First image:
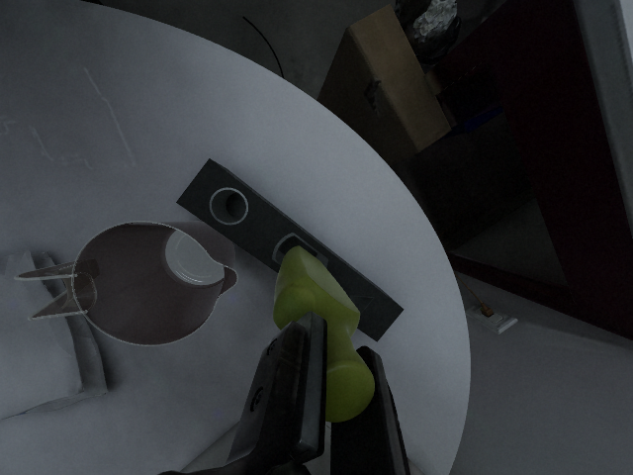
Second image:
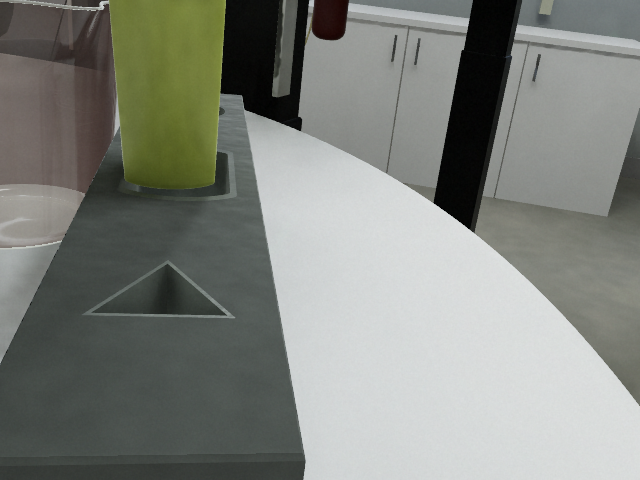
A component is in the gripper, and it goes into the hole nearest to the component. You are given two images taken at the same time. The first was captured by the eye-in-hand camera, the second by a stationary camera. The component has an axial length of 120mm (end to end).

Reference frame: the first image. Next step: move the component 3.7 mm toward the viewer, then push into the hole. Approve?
No. Tilt the component's back end 3° toward the viewer, pivoting on its leading end. Then make that move, and push it straight in.
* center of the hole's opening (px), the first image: (300, 259)
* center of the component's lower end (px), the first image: (302, 263)
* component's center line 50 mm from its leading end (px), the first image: (310, 289)
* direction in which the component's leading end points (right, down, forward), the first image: [-0.17, -0.20, 0.96]
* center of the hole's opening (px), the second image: (181, 169)
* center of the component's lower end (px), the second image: (172, 167)
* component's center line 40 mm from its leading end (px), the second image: (171, 11)
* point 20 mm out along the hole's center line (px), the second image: (183, 96)
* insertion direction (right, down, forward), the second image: [-0.11, 0.91, 0.39]
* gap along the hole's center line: 1.2 mm
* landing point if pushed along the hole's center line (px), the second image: (172, 172)
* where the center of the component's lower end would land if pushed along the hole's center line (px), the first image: (302, 263)
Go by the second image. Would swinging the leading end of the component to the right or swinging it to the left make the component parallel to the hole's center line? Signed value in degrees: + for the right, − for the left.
-1
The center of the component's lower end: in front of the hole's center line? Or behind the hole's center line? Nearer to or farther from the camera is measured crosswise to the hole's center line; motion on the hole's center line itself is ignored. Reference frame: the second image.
in front
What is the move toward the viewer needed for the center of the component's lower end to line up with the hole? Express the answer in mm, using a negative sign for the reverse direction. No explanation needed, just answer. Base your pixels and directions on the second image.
-2.9
